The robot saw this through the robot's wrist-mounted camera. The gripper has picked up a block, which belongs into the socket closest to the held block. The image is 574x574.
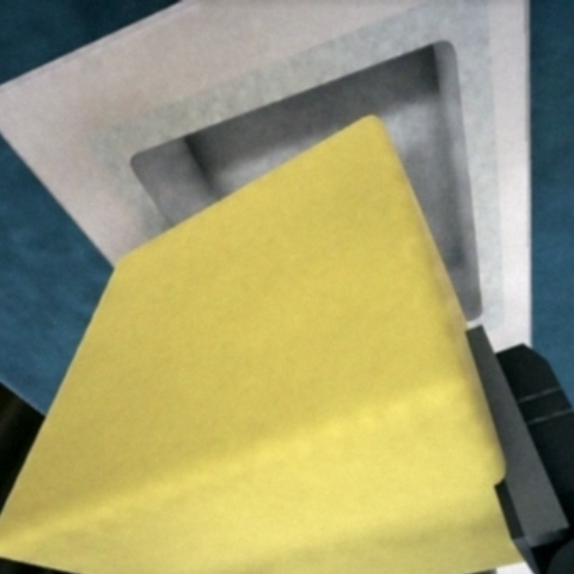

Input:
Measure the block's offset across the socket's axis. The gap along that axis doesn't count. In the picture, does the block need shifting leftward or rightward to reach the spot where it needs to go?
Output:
It needs shifting rightward.

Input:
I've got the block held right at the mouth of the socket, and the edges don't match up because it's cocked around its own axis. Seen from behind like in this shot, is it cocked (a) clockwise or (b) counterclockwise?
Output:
b

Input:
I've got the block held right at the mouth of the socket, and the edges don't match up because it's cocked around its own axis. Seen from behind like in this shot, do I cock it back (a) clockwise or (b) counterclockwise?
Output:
a

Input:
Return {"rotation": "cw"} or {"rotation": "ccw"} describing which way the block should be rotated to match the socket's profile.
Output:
{"rotation": "cw"}

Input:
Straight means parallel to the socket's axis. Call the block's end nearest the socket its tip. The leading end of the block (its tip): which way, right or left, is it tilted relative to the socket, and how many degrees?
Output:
Left, 5°

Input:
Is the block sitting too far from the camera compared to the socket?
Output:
Yes

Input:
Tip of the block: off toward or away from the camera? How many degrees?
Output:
Toward, 3°

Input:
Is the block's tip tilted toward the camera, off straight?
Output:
Yes.

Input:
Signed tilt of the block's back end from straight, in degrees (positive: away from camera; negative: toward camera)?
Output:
+3°
